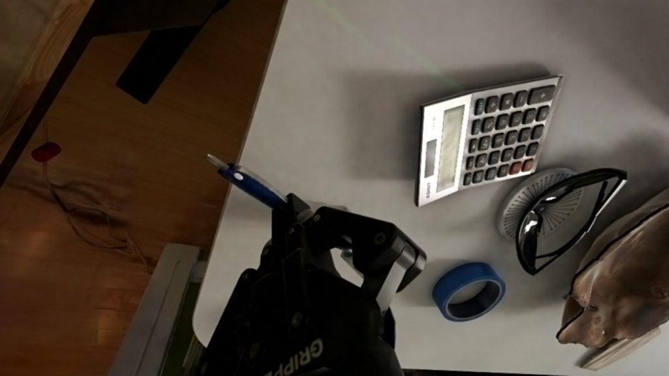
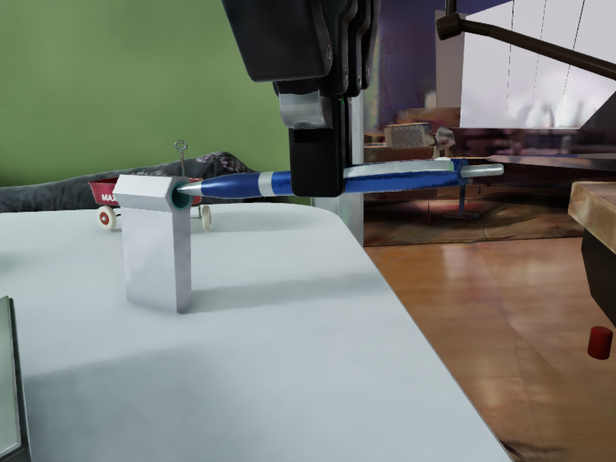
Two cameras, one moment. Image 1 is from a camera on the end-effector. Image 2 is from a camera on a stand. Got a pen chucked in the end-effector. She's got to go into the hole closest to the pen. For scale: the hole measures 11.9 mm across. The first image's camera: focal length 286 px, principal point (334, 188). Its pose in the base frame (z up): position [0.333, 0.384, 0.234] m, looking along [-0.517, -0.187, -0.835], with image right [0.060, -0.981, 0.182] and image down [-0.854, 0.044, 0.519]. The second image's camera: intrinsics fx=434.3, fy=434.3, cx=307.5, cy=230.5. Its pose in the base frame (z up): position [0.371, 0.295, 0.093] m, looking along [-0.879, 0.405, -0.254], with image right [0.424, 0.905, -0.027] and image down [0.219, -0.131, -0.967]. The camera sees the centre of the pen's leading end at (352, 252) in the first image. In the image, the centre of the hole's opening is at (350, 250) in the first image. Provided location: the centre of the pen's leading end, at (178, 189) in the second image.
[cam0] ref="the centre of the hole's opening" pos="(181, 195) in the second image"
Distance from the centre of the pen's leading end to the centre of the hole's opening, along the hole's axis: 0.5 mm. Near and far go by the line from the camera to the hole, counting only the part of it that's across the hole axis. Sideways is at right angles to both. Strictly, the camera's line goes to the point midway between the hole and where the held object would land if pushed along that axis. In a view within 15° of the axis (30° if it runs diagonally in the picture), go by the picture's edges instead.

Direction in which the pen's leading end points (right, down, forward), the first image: [0.64, 0.52, 0.57]
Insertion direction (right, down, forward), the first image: [0.54, 0.66, 0.53]
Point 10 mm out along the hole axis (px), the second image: (196, 197)
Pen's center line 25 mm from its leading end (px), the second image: (224, 187)
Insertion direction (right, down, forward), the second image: [-0.88, -0.10, 0.47]
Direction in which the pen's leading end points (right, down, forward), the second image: [-0.94, 0.02, 0.35]
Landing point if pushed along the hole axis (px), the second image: (177, 189)
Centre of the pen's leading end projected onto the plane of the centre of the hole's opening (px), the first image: (352, 252)

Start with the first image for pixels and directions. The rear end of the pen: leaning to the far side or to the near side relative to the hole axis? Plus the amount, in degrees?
2° to the near side

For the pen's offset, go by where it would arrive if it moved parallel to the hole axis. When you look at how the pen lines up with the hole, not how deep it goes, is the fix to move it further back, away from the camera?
Yes

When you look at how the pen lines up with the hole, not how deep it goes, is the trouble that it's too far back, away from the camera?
No

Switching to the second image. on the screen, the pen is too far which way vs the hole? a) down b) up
b

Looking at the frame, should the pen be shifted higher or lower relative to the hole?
Lower

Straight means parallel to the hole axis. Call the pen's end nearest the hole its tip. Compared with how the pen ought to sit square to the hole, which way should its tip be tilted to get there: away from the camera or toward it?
Away from the camera

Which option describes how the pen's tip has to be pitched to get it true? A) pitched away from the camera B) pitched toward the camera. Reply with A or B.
A
